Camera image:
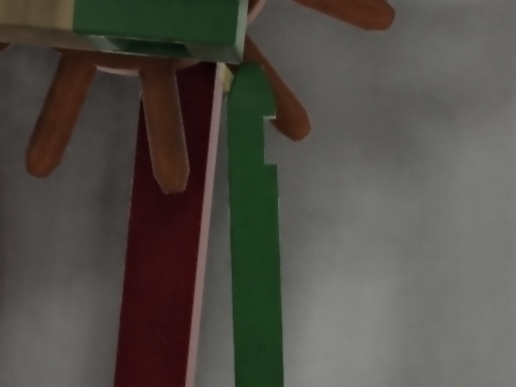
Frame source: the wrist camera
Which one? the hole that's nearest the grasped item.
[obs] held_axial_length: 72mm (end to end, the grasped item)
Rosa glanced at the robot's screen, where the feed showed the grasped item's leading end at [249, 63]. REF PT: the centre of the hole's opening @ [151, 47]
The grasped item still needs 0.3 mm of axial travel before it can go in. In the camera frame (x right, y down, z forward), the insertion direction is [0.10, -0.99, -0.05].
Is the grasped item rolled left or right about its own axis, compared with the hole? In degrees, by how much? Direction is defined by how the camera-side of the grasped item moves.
Right, 1°
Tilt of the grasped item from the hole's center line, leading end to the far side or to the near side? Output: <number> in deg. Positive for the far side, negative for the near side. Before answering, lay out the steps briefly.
If it were straight, the grasped item would be seen about 80° from end-on
It's seen about 80° from end-on
Its tail end leans 80 - 80 = 0°
Answer: 0
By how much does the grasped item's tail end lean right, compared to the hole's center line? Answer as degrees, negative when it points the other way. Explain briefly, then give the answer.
Leading end at [249, 63]
30 mm back along its center line: [258, 353]
If it were straight, that would be at [222, 351]
The difference has a component of 35.5 px right
At about 9.52 px/mm, that's 35.5 / 9.52 = 3.7 mm
Its tail end leans asin(3.7 / 30) = 7° that way, so its leading end points left
Answer: 7
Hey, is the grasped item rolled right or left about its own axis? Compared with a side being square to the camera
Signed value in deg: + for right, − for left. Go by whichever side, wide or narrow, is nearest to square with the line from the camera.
-2
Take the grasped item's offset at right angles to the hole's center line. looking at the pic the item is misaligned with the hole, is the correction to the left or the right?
to the left
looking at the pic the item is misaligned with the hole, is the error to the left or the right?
to the right
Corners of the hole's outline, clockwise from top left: [112, 38], [178, 44], [186, 55], [127, 49]
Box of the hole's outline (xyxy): [112, 38, 186, 55]
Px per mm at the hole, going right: 10.3
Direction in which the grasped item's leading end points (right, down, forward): [-0.03, -1.00, -0.04]
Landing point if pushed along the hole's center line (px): [250, 60]
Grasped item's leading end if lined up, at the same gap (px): [151, 50]
